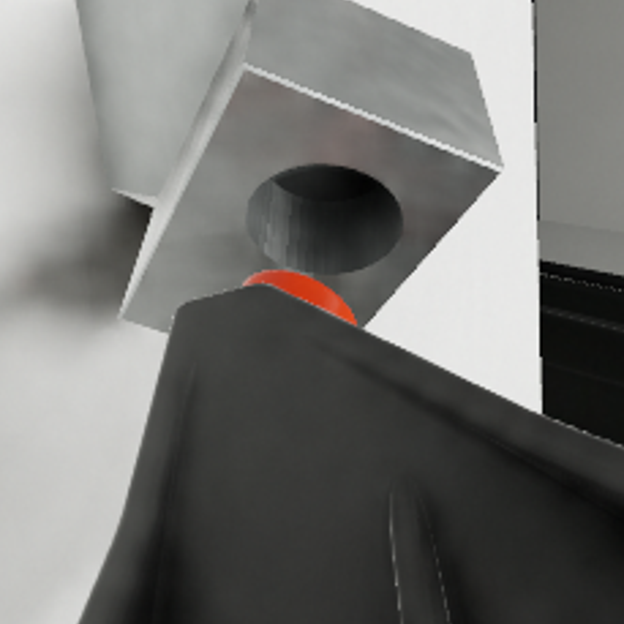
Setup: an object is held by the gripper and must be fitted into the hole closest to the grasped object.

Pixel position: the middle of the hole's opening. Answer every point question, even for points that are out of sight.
(323, 223)
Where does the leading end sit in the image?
(299, 313)
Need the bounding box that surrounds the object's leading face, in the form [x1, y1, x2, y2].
[242, 268, 359, 355]
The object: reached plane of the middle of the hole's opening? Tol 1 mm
no
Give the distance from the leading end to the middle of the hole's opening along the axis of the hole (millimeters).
17.8
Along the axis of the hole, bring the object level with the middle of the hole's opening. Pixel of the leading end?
(305, 216)
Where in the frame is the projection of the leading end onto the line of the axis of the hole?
(319, 320)
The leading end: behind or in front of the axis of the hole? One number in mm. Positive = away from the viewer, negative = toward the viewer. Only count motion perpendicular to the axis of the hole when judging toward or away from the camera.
-1.3
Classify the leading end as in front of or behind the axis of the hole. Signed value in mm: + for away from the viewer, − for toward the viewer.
-1.3
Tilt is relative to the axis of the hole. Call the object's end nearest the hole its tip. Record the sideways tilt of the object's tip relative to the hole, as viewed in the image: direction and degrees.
Right, 17°
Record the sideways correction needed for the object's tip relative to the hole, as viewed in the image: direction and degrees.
Left, 17°
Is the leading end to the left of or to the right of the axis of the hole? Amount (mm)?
2.8 mm left
